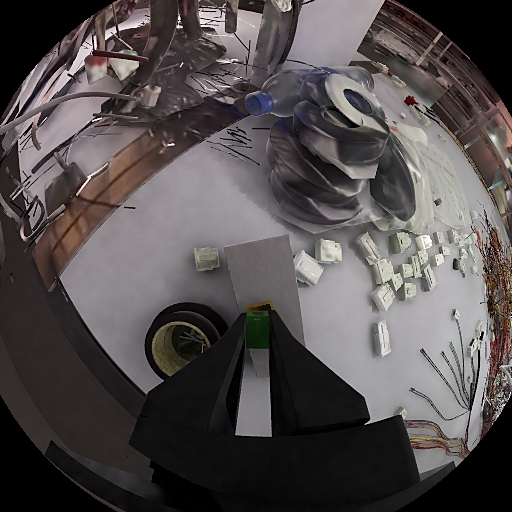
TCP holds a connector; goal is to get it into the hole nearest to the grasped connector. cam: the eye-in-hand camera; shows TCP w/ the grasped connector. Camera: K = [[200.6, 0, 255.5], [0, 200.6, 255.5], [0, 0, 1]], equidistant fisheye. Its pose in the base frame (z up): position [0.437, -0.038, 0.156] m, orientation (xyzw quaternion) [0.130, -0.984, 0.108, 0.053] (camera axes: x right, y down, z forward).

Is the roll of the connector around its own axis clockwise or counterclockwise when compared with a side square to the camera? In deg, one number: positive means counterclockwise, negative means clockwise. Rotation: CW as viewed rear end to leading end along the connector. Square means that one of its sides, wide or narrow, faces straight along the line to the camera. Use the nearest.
1.8
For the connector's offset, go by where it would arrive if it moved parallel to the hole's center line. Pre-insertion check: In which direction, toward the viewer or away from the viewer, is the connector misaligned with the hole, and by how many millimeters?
Away from the viewer, 1.8 mm
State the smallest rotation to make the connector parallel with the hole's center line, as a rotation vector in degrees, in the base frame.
[0, -3, 1]
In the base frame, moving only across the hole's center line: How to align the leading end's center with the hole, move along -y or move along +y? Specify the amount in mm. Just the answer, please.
-y, 2.6 mm
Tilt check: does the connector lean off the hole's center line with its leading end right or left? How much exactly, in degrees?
right, 3.4°
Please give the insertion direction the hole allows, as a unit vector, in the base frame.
[0.00, -0.36, -0.93]
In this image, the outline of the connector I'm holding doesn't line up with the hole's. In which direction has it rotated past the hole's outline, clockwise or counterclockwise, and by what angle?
Clockwise, 11.5°.
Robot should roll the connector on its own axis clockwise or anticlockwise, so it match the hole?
anticlockwise
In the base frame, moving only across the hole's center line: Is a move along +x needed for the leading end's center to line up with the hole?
no
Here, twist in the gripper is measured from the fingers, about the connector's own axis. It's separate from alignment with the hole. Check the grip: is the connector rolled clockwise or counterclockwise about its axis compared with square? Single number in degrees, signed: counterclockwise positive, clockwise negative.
1.3
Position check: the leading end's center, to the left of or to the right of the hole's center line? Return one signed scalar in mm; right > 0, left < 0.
-3.1
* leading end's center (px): (257, 325)
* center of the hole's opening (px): (262, 322)
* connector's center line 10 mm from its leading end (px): (257, 334)
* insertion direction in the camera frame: [-0.03, -0.16, 0.99]
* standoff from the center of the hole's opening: 1.1 mm
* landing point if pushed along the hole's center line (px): (257, 325)
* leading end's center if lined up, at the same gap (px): (262, 322)
